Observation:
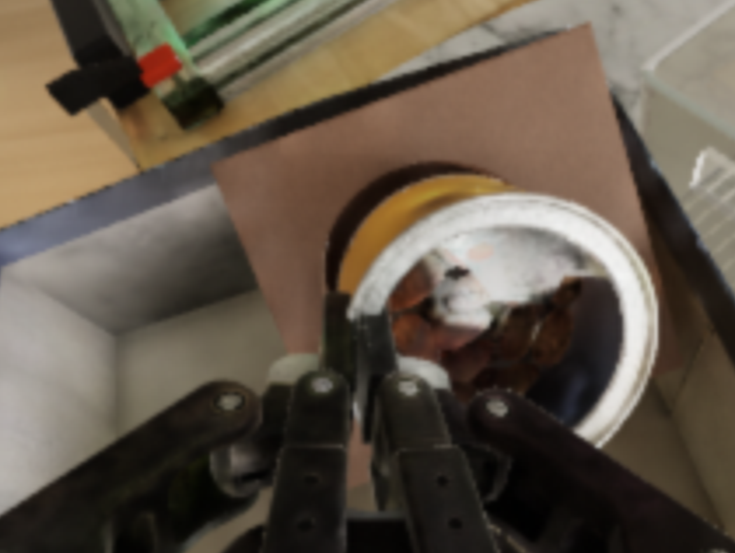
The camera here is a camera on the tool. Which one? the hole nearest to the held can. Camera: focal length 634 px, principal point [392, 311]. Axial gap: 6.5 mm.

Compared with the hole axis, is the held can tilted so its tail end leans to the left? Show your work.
Leading end at [455, 292]
50 mm back along its center line: [497, 342]
If it were straight, that would be at [482, 325]
The difference has a component of 15.1 px to the right
At about 3.51 px/mm, that's 15.1 / 3.51 = 4.3 mm
Its tail end leans asin(4.3 / 50) = 5° that way, so its leading end points to the left
So: No

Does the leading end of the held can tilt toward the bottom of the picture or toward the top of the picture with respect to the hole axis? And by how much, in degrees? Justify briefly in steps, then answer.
Leading end at [455, 292]
50 mm back along its center line: [497, 342]
If it were straight, that would be at [482, 325]
The difference has a component of 18.4 px toward the bottom of the picture
At about 3.44 px/mm, that's 18.4 / 3.44 = 5.3 mm
Its tail end leans asin(5.3 / 50) = 6° that way, so its leading end points toward the top of the picture
So: Up, 6°

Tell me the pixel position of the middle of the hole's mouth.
[439, 279]

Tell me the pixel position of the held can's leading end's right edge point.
[568, 288]

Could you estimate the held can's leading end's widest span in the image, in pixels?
237 px

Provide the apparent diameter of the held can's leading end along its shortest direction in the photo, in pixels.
218 px

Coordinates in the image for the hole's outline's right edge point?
[555, 278]

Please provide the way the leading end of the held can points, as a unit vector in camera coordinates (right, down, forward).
[-0.14, -0.31, 0.94]

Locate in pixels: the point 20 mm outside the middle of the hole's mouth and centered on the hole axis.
[446, 289]

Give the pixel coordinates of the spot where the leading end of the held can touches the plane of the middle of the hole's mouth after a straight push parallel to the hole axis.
[452, 289]
